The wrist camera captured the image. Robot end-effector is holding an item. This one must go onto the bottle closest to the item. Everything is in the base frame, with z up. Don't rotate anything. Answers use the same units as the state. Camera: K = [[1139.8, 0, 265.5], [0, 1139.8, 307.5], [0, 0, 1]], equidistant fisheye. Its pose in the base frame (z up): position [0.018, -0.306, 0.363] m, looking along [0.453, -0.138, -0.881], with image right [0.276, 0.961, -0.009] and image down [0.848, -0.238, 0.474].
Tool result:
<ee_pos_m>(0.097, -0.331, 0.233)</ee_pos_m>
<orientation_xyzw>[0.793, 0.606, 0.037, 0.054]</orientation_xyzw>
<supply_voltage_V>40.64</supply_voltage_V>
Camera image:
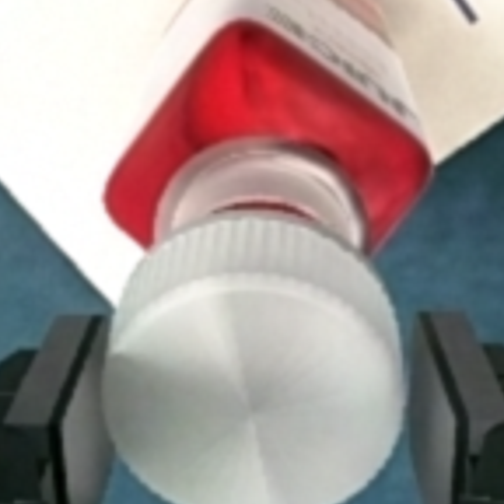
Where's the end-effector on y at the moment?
-0.331
